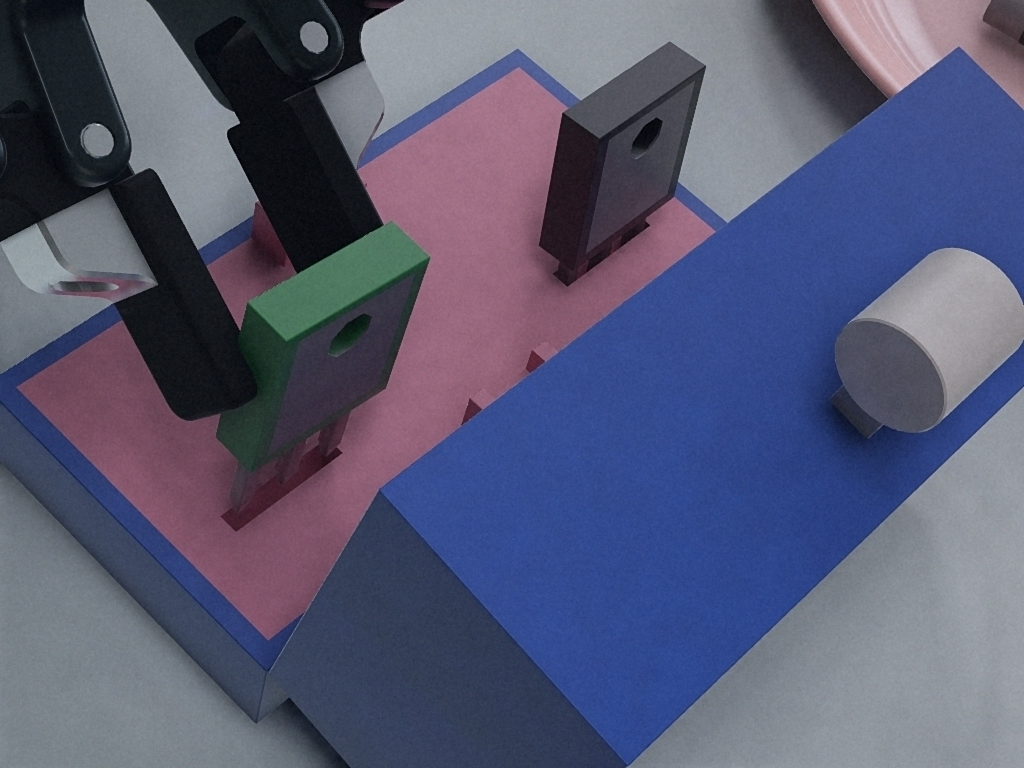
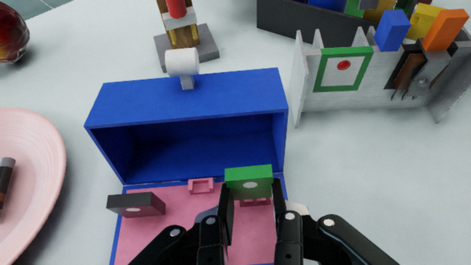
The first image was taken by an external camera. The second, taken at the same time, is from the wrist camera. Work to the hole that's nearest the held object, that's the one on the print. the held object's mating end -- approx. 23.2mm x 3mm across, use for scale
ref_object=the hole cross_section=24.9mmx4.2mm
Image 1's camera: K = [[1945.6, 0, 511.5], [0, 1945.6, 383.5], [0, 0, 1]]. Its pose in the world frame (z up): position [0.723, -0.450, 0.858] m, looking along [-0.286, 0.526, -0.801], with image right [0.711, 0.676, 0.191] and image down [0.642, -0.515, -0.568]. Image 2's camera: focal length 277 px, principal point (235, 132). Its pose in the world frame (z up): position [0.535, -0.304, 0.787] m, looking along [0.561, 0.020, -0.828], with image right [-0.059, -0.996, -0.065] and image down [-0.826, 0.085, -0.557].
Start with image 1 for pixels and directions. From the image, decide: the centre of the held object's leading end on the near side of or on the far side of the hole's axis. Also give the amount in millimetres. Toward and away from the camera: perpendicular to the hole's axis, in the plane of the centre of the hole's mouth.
near side, 0.3 mm
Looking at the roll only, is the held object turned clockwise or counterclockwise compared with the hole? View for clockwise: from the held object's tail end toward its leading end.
clockwise
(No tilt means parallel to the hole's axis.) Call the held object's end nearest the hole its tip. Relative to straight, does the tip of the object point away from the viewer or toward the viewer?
toward
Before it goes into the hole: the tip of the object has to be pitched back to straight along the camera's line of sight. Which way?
Away from the lens
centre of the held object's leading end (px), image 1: (282, 481)
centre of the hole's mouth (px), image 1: (282, 484)
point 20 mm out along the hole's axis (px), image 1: (294, 419)
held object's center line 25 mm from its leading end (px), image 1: (307, 393)
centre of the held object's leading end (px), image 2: (255, 202)
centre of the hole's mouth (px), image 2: (255, 203)
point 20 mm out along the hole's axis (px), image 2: (255, 194)
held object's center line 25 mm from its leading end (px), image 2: (252, 190)
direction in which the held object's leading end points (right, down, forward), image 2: [0.15, 0.56, 0.82]
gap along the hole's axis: 1.4 mm
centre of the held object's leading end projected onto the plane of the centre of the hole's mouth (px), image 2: (255, 203)
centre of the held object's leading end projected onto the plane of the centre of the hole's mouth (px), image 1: (281, 485)
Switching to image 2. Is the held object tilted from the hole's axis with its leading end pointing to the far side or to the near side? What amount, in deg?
near side, 0.3°
